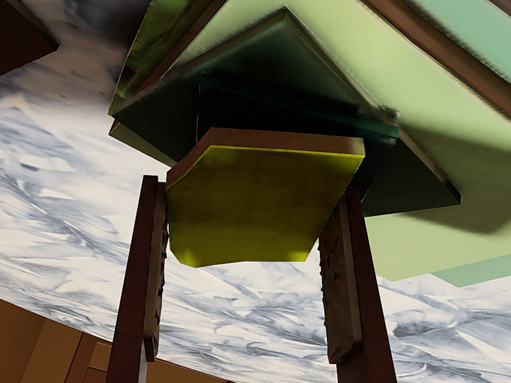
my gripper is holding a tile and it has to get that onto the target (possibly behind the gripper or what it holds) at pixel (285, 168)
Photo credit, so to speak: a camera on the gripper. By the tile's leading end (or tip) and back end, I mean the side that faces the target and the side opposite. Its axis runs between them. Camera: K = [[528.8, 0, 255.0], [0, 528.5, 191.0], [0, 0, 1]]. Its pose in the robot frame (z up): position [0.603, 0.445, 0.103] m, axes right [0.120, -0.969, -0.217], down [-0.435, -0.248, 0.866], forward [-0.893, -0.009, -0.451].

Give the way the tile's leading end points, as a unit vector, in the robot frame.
[-0.07, 0.23, -0.97]

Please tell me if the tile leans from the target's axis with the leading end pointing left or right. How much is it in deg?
Left, 13°

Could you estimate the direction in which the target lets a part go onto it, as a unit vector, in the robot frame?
[0.00, 0.00, -1.00]

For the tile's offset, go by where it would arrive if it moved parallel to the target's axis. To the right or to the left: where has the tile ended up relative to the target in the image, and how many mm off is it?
To the left, 7.6 mm

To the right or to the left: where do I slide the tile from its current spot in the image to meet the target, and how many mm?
To the right, 7.6 mm

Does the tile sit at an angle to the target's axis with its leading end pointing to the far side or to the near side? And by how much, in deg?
Far side, 3°

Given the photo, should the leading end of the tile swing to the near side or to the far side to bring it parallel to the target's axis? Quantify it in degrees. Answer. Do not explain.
Near side, 3°

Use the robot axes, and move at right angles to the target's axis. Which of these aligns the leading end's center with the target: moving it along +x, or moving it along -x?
+x

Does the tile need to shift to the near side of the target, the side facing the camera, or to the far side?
near
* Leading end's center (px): (247, 206)
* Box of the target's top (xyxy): [193, 83, 412, 228]
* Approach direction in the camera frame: [0.22, -0.87, 0.45]
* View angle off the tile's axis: 62°

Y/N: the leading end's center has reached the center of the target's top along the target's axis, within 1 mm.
No
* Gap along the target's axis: 12.3 mm
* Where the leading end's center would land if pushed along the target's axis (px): (257, 167)
